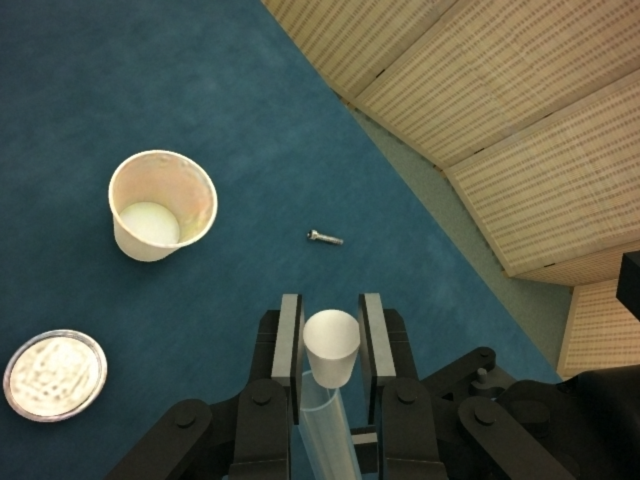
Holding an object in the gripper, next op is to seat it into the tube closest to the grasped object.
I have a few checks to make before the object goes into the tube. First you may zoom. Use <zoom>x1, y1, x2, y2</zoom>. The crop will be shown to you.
<zoom>260, 280, 410, 430</zoom>
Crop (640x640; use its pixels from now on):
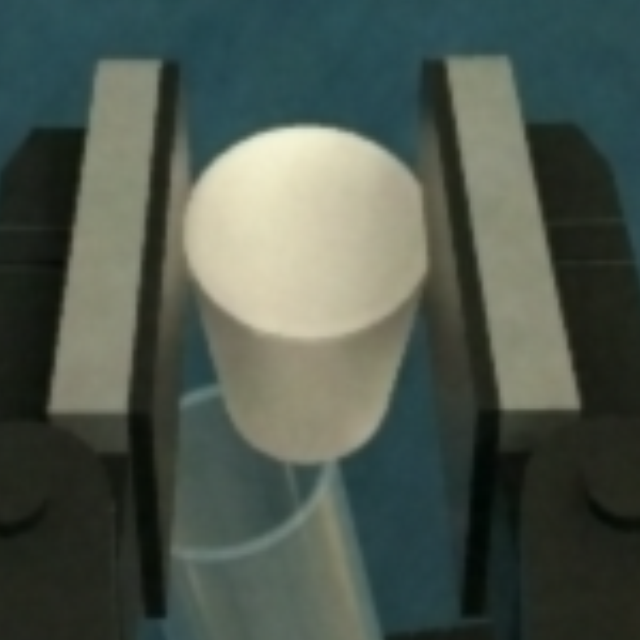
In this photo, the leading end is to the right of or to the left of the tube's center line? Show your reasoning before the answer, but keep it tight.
Leading end at [305, 389], tube at [224, 462]
Gap along the axis ≈ 8.5 mm
Pushed straight in, it lands at [322, 453]
Its miss has a component of 96.5 px to the right
Scale that way ≈ 10.6 px/mm
Offset = 96.5 / 10.6 = 9.1 mm
Final answer: Right
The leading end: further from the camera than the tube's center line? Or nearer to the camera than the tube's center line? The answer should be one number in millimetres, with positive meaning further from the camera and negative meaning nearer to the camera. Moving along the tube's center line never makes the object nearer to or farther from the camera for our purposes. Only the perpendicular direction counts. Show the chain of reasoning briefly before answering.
Leading end at [305, 389], tube at [224, 462]
Gap along the axis ≈ 8.5 mm
Pushed straight in, it lands at [322, 453]
Its miss has a component of 20.2 px nearer to the camera
Scale that way ≈ 8.17 px/mm
Offset = 20.2 / 8.17 = 2.5 mm
Final answer: -2.5
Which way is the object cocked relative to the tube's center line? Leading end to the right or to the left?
Left
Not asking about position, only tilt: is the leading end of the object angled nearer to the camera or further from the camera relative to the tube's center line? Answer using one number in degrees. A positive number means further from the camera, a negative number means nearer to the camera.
16
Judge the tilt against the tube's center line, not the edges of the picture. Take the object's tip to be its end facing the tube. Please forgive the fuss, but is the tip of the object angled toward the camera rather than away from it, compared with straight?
No
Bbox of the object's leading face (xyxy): [222, 316, 389, 468]
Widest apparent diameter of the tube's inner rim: 197 px
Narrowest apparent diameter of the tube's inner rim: 149 px
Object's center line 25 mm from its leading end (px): [308, 233]
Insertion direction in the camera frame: [0.20, 0.86, 0.47]
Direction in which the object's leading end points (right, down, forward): [0.01, 0.73, 0.68]
